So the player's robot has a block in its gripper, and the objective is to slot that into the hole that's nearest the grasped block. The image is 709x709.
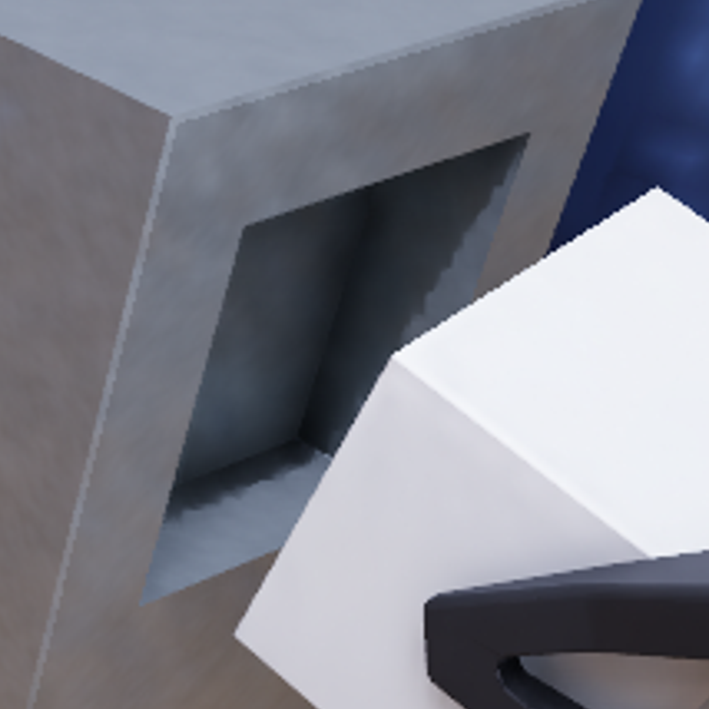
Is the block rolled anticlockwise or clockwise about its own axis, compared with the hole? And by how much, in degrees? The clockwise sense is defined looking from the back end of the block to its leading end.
Anticlockwise, 7.8°
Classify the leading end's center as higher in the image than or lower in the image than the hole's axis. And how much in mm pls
Higher, 1.5 mm
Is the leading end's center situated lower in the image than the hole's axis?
No
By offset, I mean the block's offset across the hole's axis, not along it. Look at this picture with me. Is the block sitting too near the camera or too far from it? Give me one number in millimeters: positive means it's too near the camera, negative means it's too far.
+5.1 mm
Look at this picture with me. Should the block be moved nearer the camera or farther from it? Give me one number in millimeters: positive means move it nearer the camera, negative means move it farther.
-5.1 mm
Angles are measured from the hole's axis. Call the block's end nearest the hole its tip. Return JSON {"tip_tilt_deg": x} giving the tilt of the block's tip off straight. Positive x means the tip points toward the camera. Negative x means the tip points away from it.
{"tip_tilt_deg": 12.4}
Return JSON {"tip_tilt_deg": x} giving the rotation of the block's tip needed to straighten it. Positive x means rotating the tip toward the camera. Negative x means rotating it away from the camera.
{"tip_tilt_deg": -12.4}
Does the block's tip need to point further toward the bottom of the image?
Yes
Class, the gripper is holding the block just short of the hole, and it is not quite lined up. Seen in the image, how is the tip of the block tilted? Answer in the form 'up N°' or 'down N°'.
up 8.9°
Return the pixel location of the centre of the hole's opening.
x=329, y=375
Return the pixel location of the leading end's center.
x=435, y=421
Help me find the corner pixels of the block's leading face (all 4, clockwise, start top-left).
x=391, y=354, x=657, y=185, x=469, y=475, x=232, y=635
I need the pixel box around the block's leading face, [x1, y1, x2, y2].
[232, 185, 657, 635]
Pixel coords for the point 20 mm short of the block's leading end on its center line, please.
x=532, y=497
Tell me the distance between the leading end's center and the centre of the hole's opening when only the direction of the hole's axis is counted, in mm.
23.6 mm
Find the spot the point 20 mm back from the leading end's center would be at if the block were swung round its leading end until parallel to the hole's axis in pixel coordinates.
x=538, y=476
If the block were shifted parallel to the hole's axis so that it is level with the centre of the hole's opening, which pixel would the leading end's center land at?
x=321, y=360
